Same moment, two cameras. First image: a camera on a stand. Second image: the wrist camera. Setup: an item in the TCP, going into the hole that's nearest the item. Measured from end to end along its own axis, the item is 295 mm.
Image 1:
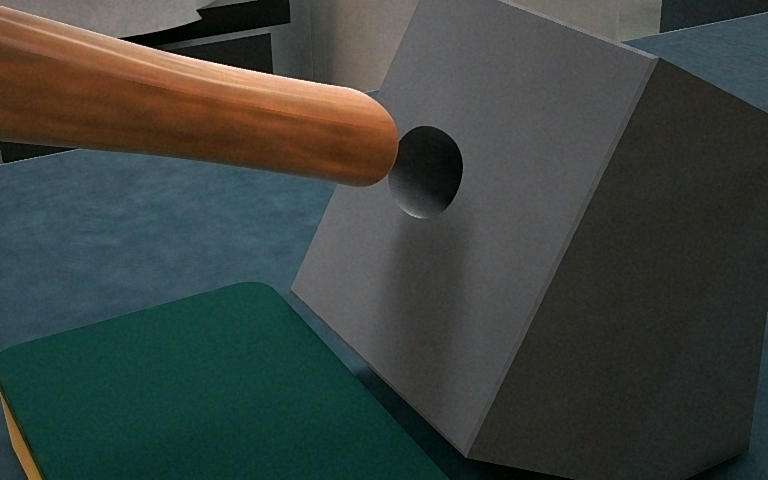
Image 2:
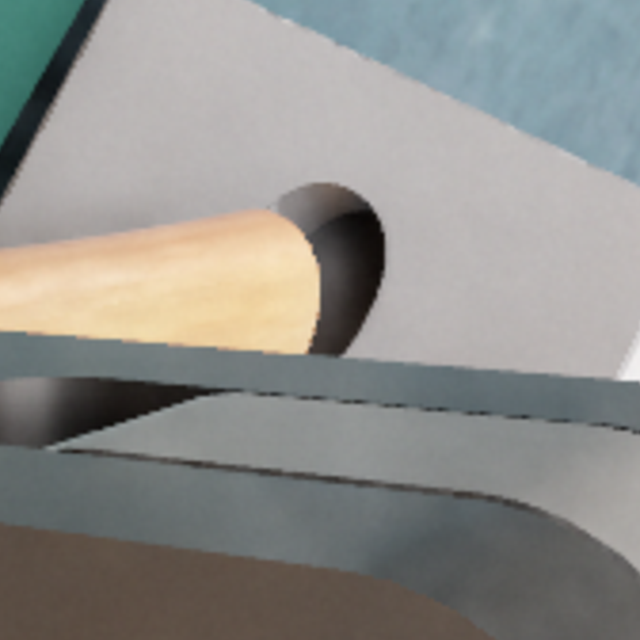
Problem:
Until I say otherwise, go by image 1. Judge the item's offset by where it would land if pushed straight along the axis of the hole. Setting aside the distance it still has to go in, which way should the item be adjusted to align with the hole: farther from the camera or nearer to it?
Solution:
Farther
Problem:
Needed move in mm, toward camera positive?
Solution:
-6.7 mm
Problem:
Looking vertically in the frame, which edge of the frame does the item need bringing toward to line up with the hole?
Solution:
The bottom edge
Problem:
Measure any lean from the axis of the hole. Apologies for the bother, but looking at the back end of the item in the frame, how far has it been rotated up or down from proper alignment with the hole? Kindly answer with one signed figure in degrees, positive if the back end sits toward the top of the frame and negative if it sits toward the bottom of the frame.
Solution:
-7°
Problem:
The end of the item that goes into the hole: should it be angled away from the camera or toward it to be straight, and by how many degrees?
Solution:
Toward the camera, 15°
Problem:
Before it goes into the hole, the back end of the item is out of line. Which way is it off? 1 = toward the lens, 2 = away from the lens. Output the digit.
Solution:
1
